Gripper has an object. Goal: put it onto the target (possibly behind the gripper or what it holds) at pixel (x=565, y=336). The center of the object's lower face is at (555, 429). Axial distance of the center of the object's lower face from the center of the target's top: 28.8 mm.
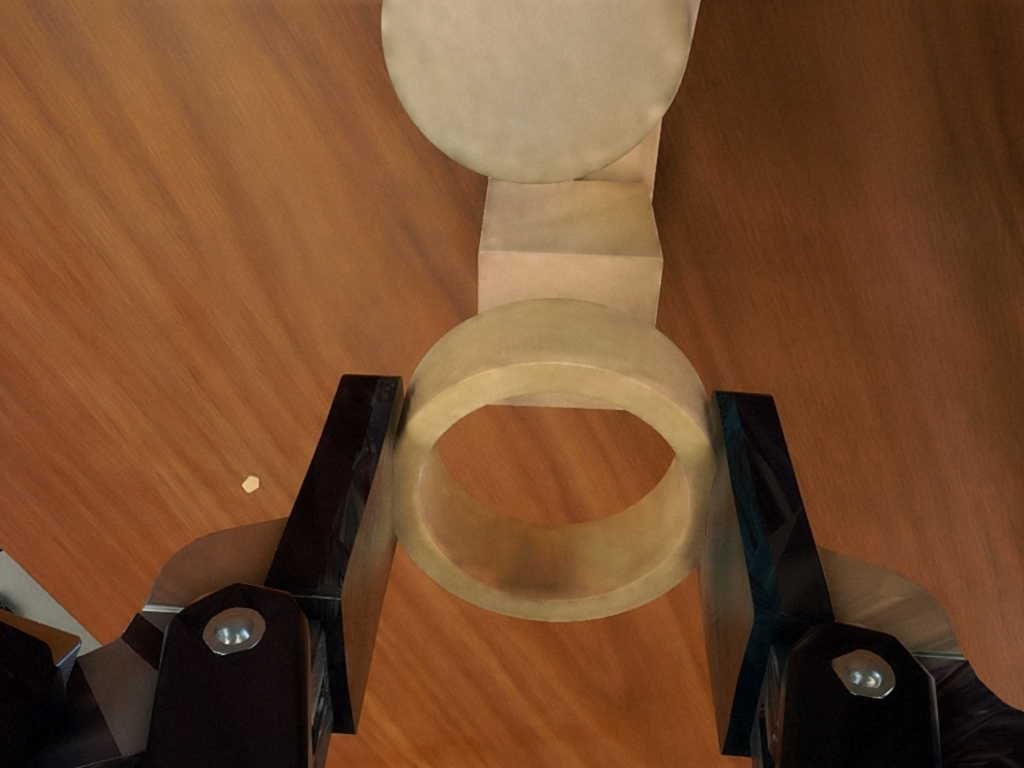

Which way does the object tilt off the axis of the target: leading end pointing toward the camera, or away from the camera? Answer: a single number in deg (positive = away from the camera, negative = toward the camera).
0
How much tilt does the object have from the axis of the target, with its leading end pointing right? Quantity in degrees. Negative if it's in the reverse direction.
1
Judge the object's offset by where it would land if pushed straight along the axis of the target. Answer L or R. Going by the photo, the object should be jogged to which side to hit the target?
R
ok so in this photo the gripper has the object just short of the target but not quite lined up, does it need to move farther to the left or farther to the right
farther to the right
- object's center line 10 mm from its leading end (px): (553, 478)
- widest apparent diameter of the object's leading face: 307 px
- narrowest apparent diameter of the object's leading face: 246 px
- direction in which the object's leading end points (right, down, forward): [0.06, -0.56, 0.83]
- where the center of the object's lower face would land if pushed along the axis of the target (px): (555, 319)
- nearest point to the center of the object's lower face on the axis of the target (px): (567, 448)
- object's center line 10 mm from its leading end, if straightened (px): (555, 478)
